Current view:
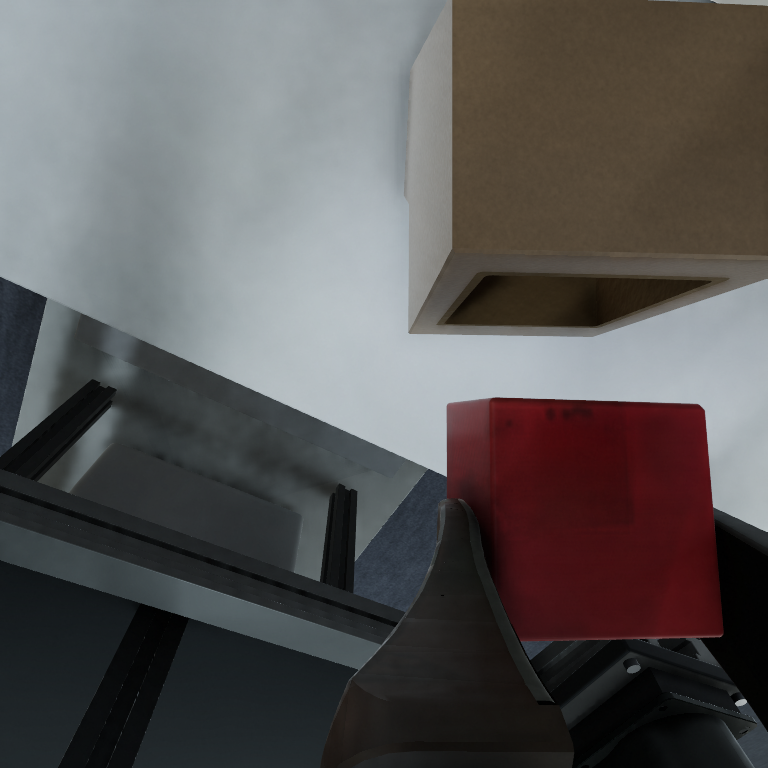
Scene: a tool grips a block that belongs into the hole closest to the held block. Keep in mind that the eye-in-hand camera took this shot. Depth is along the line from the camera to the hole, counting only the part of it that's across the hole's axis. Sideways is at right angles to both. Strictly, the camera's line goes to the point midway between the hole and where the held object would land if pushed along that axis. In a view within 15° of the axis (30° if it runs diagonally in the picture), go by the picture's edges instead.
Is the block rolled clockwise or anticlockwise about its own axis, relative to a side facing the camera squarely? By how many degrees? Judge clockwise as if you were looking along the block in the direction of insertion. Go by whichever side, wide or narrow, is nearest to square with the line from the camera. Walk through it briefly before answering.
Across its leading end, its midline runs from [463, 400] to [642, 401]
Square to the camera, that would run from [462, 401] to [659, 400]
So it's rolled about 24° clockwise
So: 24 deg clockwise

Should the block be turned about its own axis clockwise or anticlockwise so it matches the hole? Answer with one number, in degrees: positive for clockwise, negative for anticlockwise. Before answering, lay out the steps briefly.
Across its leading end, its midline runs from [463, 400] to [642, 401]
Matched to the hole, that would run from [463, 400] to [643, 401]
So it's rolled about 1° clockwise
So: -1

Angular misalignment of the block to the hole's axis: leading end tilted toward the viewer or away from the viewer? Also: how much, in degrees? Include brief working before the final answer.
If it were straight, the block would be seen about 88° from end-on
It's seen about 88° from end-on
Its back end leans 88 - 88 = 0°
So: 0 deg

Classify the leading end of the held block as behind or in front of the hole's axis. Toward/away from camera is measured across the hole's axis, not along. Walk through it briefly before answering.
Leading end at [553, 400], hole at [552, 306]
Gap along the axis ≈ 26.9 mm
Pushed straight in, it lands at [552, 302]
Its miss has a component of 3.9 px toward the viewer
Scale that way ≈ 0.82 px/mm
Offset = 3.9 / 0.82 = 4.8 mm
So: In front
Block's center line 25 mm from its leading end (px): [555, 494]
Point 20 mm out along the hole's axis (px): [553, 376]
